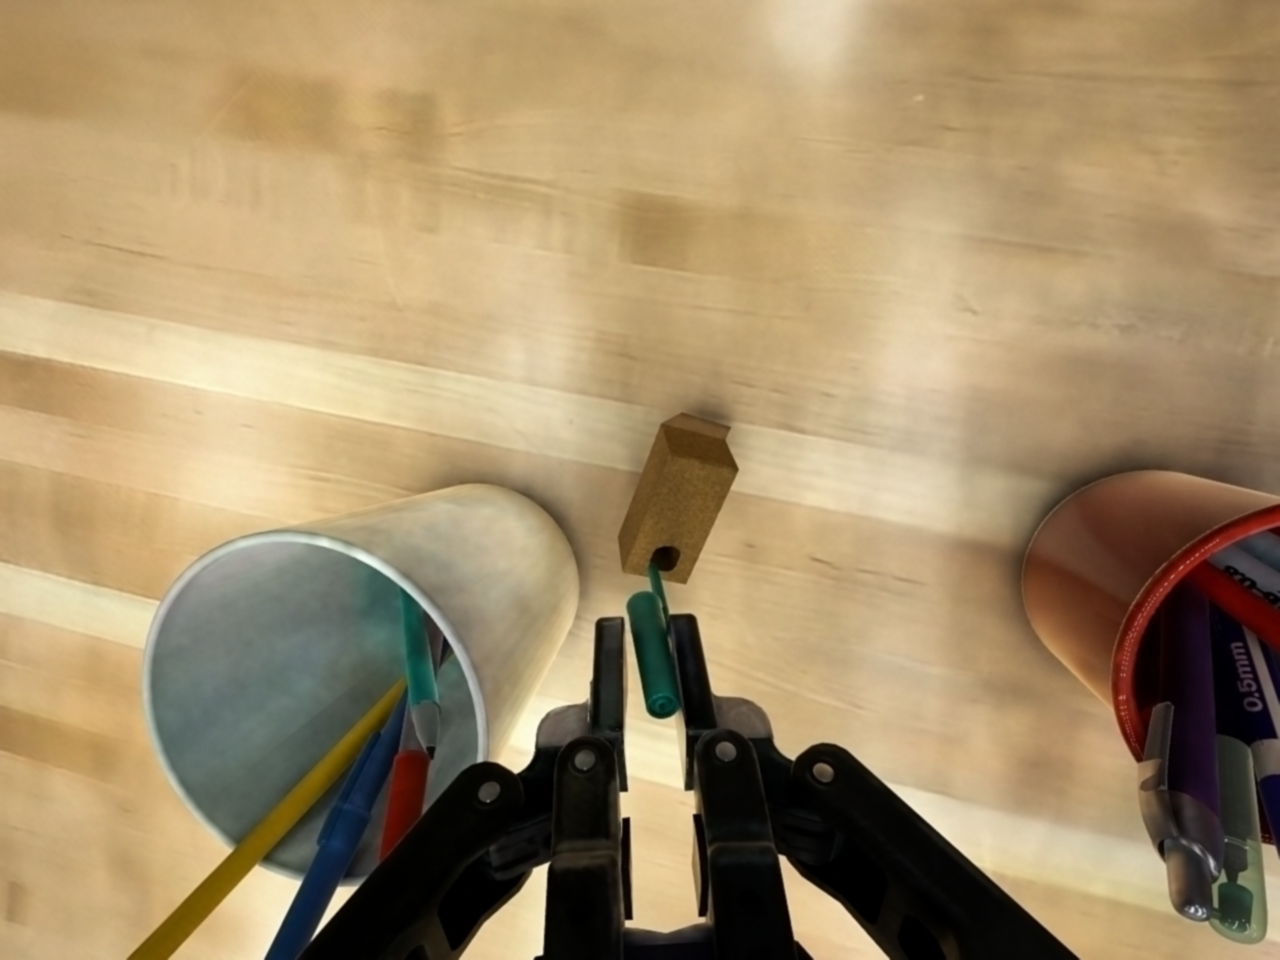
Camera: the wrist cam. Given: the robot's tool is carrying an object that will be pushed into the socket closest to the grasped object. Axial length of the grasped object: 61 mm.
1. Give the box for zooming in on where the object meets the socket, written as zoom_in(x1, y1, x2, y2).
zoom_in(590, 520, 700, 630)
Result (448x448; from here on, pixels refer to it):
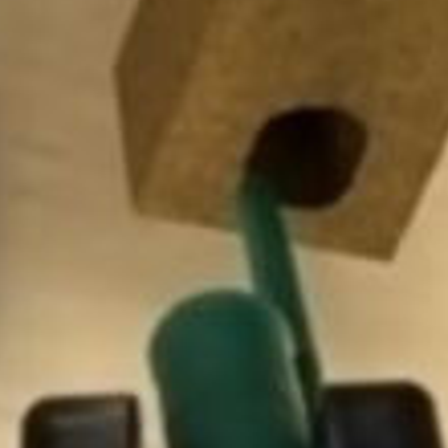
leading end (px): (251, 186)
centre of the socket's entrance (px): (305, 157)
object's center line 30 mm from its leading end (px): (300, 427)
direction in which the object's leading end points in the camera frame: [-0.09, -0.41, 0.91]
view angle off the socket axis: 39 deg
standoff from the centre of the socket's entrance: 2 mm
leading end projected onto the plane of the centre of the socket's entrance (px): (248, 170)
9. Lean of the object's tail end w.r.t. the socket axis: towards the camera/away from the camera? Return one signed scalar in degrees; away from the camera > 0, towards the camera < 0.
-7
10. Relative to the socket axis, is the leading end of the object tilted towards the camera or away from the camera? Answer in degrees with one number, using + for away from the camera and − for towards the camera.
7
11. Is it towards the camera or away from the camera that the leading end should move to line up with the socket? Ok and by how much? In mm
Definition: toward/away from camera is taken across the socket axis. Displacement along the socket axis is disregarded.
0 mm
